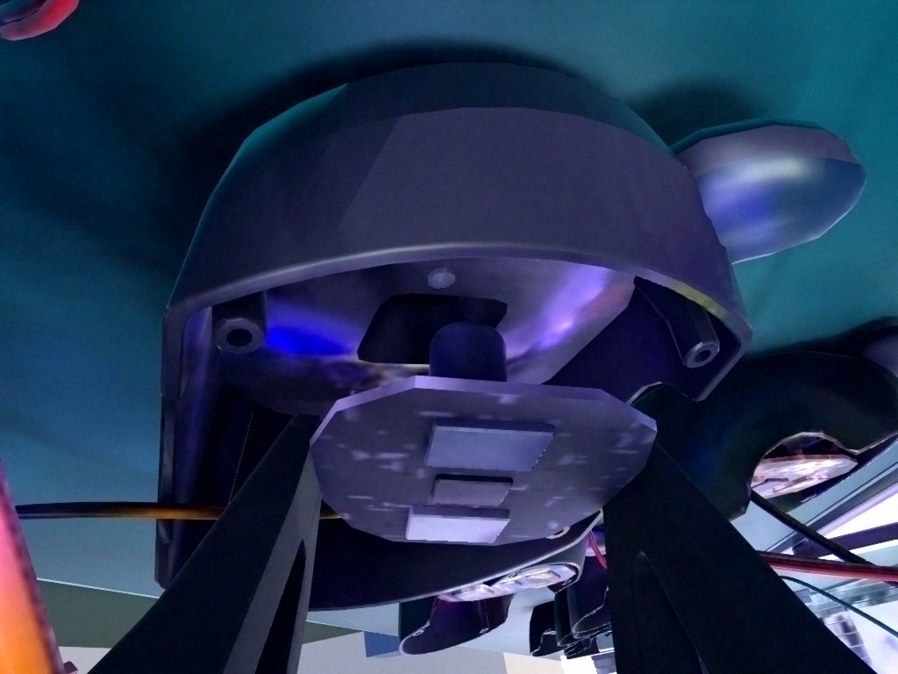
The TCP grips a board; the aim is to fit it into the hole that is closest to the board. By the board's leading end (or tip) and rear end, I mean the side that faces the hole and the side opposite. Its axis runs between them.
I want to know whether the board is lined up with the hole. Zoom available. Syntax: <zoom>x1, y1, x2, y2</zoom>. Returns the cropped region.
<zoom>270, 260, 610, 600</zoom>
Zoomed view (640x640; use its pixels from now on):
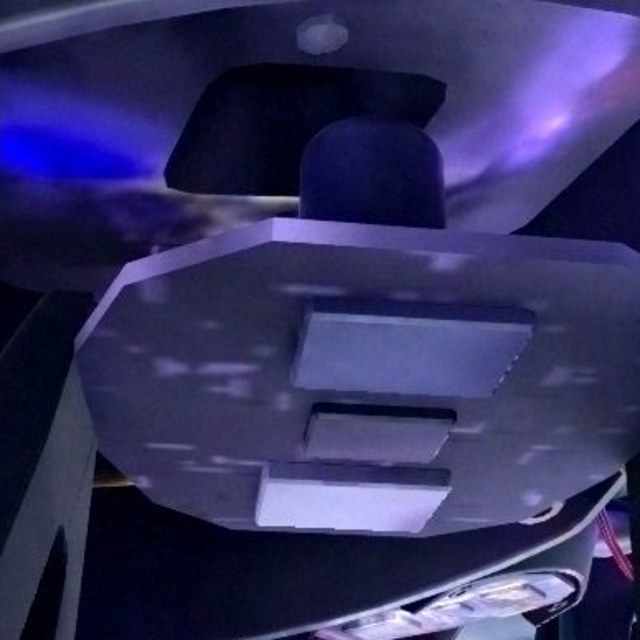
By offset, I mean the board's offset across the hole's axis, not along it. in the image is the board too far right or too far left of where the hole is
too far right
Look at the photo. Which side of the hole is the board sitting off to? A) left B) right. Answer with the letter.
B
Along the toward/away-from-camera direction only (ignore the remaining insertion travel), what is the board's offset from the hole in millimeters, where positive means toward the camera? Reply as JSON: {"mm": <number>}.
{"mm": -1}
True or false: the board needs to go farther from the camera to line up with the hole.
False
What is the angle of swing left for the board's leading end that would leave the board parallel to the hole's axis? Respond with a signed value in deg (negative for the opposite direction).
10.8
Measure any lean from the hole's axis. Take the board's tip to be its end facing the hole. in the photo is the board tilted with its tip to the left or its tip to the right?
right
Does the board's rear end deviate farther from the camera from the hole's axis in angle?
No
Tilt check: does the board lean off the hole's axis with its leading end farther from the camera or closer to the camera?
Farther
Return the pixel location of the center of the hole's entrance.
(301, 137)
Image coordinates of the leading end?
(371, 146)
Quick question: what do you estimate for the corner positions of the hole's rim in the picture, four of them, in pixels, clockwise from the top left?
(218, 57), (465, 75), (366, 198), (150, 193)
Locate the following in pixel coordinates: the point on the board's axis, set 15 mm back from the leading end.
(371, 311)
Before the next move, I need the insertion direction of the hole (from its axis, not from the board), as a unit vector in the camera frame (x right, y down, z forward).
[-0.17, -0.86, 0.48]
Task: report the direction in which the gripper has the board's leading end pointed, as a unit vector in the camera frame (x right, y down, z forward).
[0.02, -0.86, 0.51]
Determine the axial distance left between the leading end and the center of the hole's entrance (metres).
0.002
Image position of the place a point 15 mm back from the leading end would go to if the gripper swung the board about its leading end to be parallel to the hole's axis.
(407, 310)
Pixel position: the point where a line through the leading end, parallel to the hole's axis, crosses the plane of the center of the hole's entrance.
(367, 127)
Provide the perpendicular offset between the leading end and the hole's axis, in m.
0.006
